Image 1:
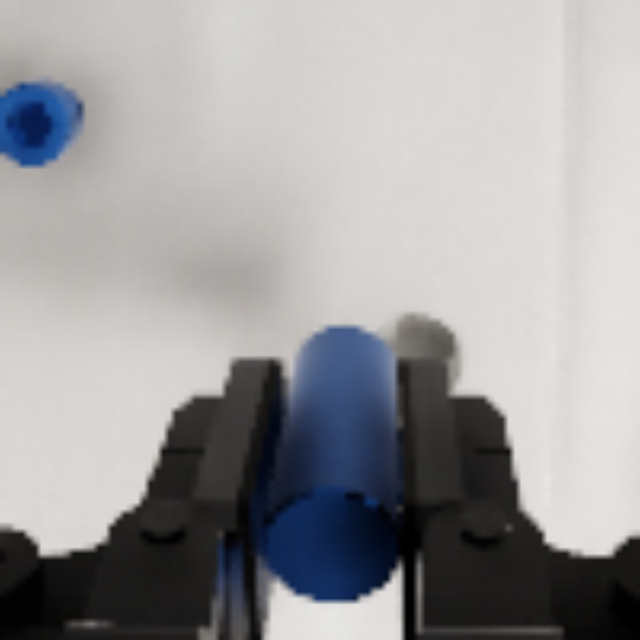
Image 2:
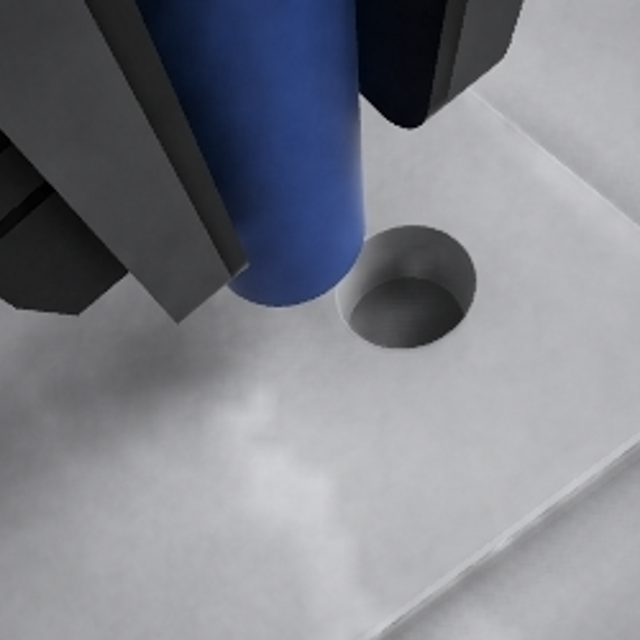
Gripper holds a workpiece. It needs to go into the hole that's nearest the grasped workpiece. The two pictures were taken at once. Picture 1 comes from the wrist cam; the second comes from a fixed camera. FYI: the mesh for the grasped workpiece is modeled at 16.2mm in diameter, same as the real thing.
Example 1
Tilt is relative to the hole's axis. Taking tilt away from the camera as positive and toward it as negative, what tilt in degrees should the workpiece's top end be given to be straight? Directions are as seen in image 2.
+3°
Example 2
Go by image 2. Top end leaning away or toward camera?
toward
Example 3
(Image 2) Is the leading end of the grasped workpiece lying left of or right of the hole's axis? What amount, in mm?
Left, 12 mm
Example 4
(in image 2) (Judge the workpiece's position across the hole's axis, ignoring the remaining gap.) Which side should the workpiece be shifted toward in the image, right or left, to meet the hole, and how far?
Right, 12 mm
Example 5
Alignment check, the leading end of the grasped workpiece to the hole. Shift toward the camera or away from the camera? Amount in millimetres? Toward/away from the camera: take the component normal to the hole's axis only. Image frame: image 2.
Away, 1 mm
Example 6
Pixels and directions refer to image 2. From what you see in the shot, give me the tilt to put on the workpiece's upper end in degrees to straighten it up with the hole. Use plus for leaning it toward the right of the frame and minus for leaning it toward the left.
-2°
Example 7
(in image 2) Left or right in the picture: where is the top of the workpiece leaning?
Right
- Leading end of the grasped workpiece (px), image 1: (345, 372)
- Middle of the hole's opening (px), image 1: (412, 361)
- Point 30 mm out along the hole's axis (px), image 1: (416, 435)
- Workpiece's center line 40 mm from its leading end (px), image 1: (334, 509)
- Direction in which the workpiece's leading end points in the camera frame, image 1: [0.02, -0.30, 0.95]
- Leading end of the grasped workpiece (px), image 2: (286, 235)
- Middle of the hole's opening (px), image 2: (403, 285)
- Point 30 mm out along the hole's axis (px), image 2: (400, 108)
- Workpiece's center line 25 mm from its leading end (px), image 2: (228, 34)
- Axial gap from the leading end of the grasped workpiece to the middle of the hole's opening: 18 mm
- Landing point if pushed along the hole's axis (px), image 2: (311, 311)
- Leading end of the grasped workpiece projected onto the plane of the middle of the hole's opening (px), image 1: (349, 333)
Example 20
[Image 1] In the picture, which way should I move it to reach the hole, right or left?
right
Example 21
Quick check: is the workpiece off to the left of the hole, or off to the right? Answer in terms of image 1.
It's off to the left.
